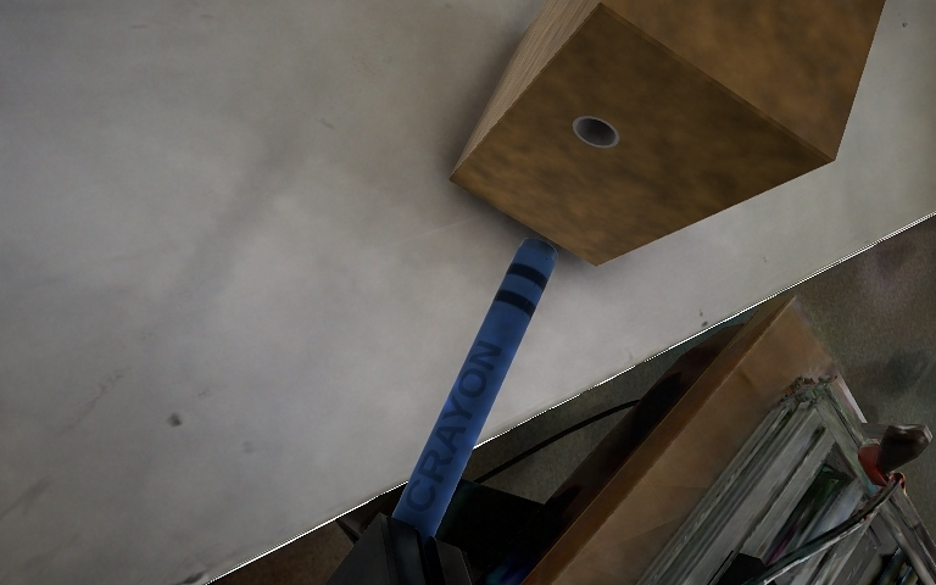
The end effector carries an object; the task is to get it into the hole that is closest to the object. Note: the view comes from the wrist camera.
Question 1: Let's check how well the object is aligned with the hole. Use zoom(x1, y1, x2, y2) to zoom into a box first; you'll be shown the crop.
zoom(360, 20, 740, 400)
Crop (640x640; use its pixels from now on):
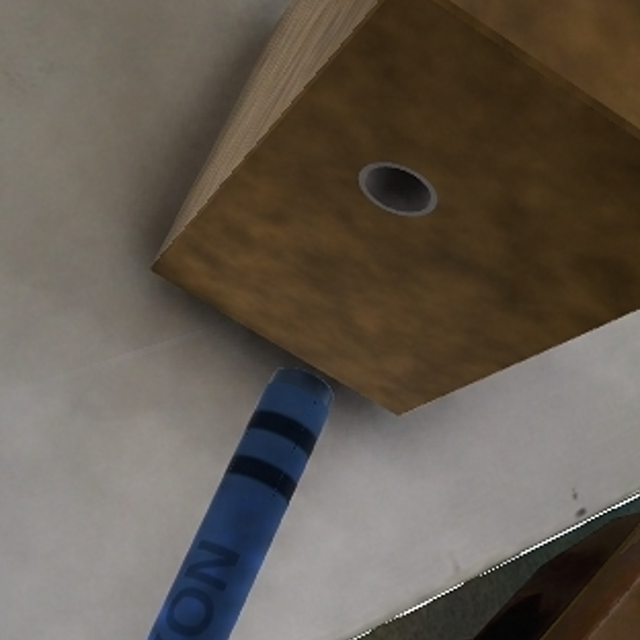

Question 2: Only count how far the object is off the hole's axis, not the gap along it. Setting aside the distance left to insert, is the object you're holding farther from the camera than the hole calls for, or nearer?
Nearer

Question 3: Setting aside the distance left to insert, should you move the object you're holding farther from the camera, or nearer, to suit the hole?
Farther

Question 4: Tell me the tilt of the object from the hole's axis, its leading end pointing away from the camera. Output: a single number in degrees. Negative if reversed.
0

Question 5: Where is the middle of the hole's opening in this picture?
(397, 190)

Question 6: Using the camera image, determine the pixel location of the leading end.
(305, 382)

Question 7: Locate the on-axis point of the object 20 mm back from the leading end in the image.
(234, 536)

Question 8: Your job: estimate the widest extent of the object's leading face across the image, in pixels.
65

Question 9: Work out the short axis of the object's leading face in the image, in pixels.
26

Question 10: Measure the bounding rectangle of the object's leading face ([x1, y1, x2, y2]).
[275, 364, 335, 399]

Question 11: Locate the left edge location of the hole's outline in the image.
(365, 176)

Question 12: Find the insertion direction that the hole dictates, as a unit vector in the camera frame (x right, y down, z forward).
[0.41, -0.86, 0.30]

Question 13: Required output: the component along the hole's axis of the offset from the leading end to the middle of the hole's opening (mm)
31

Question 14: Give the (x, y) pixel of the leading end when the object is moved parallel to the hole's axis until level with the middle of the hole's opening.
(402, 165)

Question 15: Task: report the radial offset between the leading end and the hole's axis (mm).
5
